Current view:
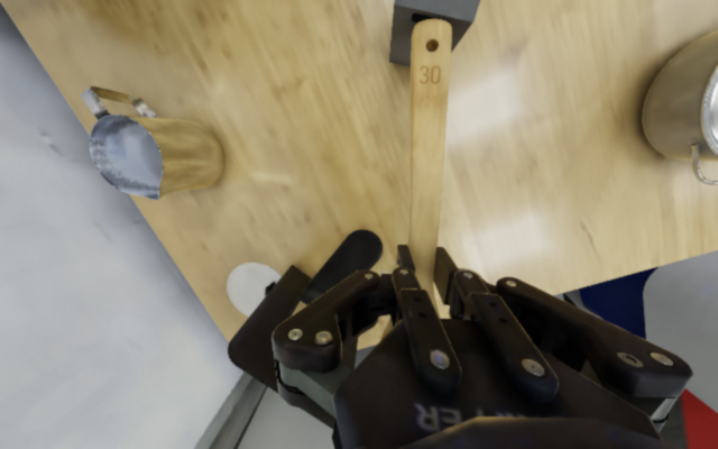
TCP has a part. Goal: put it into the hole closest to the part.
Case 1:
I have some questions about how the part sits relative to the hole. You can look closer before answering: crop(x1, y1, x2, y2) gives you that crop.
crop(310, 0, 520, 210)
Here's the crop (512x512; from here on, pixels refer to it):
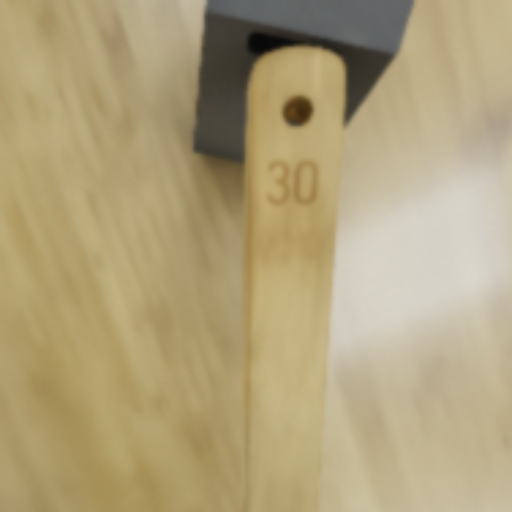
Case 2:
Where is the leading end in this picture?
(296, 55)
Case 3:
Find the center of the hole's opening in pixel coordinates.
(293, 51)
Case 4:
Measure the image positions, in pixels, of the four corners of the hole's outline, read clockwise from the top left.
(250, 30), (344, 51), (333, 71), (245, 51)
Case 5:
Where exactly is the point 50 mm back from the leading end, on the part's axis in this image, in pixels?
(287, 251)
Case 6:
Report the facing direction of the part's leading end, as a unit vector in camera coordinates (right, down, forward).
[0.03, -1.00, -0.08]
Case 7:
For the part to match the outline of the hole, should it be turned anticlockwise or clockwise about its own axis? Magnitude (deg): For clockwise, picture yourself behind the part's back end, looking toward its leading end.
0 degrees
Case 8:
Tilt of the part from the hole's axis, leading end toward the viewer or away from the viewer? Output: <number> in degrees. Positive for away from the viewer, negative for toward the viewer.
12
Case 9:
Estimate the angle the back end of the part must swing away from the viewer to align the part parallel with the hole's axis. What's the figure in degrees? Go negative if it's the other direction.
12
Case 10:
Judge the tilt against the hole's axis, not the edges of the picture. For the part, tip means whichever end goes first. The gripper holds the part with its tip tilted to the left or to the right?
The tip is tilted to the left.
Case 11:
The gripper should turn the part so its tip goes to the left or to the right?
So the tip goes to the right.
